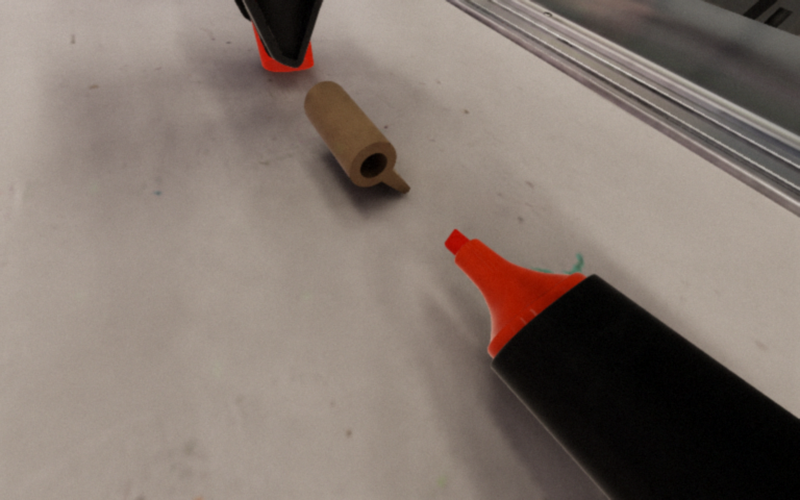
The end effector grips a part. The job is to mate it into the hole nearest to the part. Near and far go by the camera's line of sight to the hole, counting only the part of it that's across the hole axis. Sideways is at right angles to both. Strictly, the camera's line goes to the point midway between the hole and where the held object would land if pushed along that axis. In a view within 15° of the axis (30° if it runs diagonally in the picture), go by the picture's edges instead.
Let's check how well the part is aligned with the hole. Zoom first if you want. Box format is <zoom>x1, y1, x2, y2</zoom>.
<zoom>290, 70, 600, 380</zoom>
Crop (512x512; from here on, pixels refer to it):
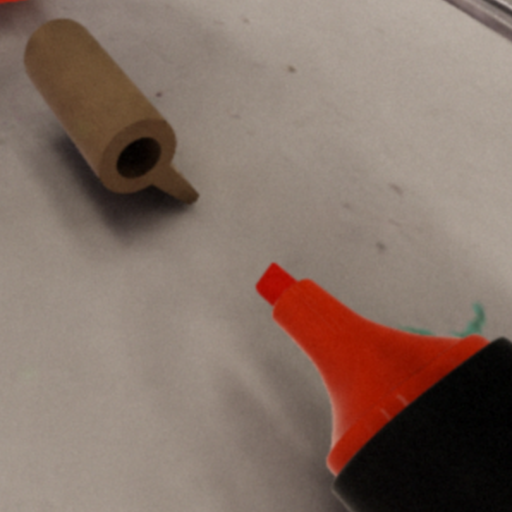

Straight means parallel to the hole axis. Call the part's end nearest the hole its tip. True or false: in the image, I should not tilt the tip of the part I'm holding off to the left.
True

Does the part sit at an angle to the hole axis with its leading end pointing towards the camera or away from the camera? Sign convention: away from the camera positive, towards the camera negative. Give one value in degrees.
+11

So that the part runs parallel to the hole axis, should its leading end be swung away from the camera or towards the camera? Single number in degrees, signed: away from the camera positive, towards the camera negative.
-11

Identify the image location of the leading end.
(262, 273)

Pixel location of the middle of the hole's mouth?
(139, 158)

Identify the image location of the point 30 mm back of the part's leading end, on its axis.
(437, 426)

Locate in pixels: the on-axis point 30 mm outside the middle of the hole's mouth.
(232, 277)

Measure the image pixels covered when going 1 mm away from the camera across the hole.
3.7

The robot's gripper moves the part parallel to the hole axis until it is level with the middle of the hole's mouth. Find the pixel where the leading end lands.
(155, 144)
